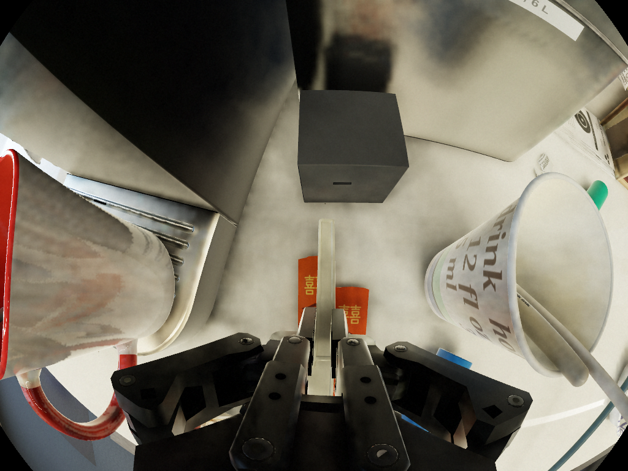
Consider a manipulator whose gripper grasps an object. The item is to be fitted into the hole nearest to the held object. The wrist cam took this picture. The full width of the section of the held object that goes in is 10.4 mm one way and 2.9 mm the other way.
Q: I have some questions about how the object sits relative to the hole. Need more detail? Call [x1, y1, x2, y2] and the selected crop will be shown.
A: [270, 150, 410, 290]
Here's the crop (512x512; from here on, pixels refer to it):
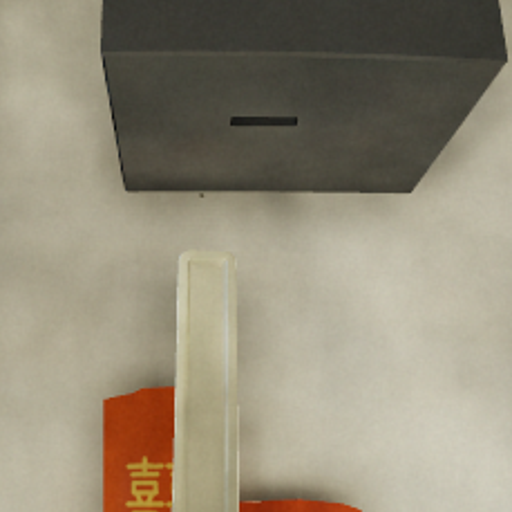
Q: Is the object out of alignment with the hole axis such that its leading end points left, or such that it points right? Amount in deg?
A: Right, 1°
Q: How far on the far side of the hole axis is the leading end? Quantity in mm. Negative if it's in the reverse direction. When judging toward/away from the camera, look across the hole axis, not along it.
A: +2
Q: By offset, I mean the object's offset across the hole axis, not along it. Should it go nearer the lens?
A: Yes
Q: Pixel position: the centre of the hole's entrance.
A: (263, 121)
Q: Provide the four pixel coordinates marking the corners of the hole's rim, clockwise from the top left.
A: (230, 116), (298, 117), (296, 126), (229, 126)
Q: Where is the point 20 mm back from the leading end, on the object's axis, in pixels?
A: (206, 372)
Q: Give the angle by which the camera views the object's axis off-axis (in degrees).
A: 74°
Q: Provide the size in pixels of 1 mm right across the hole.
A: 5.8
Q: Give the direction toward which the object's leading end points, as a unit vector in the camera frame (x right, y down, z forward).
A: [0.02, -0.98, 0.22]
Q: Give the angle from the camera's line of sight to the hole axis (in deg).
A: 67°
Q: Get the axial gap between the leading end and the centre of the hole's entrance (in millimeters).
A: 23 mm
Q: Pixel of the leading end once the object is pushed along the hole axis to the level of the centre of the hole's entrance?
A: (205, 127)
